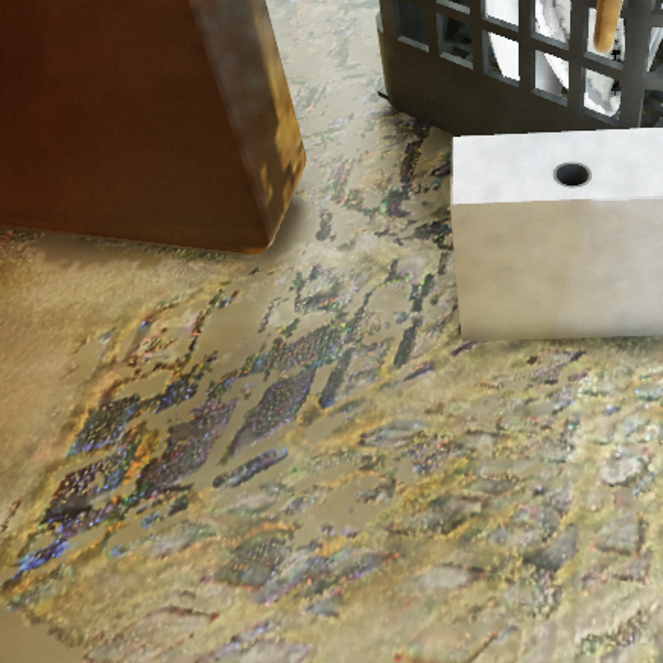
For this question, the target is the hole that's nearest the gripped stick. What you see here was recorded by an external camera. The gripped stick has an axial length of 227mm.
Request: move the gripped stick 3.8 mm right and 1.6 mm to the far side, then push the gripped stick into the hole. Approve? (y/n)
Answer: No. That move goes the wrong way. Tilt the gripped stick's back end 4.6 degrees left and 3.1 degrees to the far side, pivoting on its lower end. Shift the gripped stick 3.8 mm left and 1.6 mm to the far side. Then slide it straight in.
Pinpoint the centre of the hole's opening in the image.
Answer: (572, 174)
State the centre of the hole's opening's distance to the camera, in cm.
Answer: 18.4 cm
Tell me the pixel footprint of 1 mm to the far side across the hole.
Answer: 3.7
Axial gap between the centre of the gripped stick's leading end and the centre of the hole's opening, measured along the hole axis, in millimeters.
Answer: 28.2 mm
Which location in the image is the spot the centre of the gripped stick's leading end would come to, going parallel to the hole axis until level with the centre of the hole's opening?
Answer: (593, 181)
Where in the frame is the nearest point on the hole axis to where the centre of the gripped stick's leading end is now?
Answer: (578, 40)
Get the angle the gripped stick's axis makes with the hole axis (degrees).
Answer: 5.5 degrees
